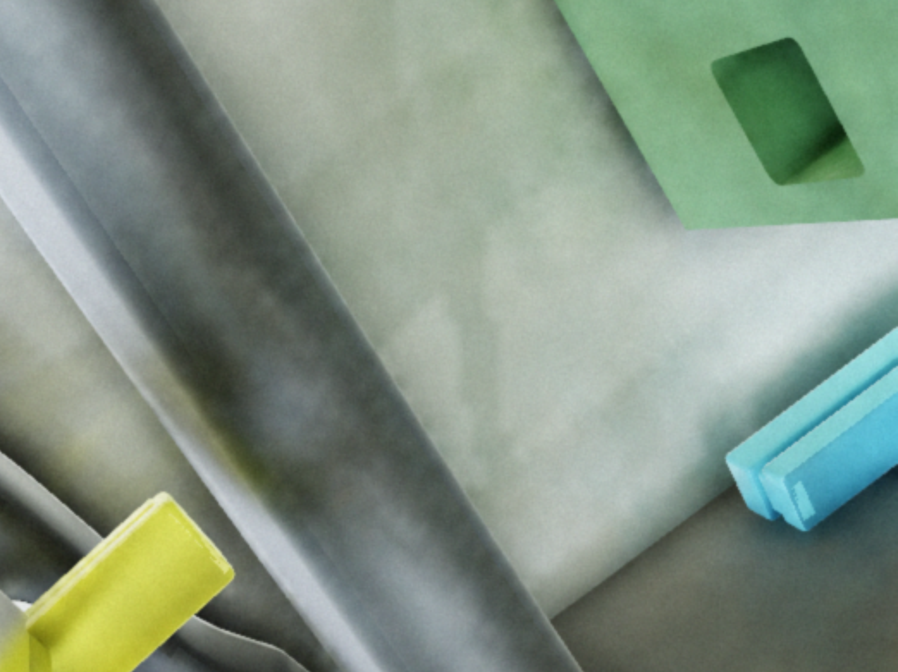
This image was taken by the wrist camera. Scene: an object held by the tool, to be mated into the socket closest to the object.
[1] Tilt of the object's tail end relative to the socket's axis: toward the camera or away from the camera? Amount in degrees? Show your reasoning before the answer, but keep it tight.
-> Leading end at (199, 528)
10 mm back along its center line: (119, 601)
If it were straight, that would be at (111, 590)
The difference has a component of 0.2 px toward the camera
At about 1.37 px/mm, that's 0.2 / 1.37 = 0.1 mm
Its tail end leans asin(0.1 / 10) = 1° that way, so its leading end points away from the camera
Answer: 1 degree toward
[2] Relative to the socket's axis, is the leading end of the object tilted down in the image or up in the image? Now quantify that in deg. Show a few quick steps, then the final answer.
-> Leading end at (199, 528)
10 mm back along its center line: (119, 601)
If it were straight, that would be at (111, 590)
The difference has a component of 13.0 px down in the image
At about 10.77 px/mm, that's 13.0 / 10.77 = 1.2 mm
Its tail end leans asin(1.2 / 10) = 7° that way, so its leading end points up in the image
Answer: 7 degrees up
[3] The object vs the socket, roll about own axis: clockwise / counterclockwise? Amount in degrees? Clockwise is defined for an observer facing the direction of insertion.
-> 4 degrees counterclockwise
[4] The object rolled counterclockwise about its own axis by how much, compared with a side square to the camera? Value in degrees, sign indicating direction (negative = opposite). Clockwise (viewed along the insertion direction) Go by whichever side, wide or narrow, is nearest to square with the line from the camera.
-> -10
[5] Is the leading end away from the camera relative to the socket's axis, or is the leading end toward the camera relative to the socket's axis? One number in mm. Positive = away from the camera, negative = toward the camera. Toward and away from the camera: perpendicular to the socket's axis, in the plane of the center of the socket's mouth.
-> -0.3
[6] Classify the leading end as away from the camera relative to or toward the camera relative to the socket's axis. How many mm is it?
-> 0.3 mm toward
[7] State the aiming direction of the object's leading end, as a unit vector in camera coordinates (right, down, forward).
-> [0.74, -0.67, 0.04]
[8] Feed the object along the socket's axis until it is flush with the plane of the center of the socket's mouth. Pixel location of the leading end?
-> (785, 116)
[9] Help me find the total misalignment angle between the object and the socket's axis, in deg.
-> 7
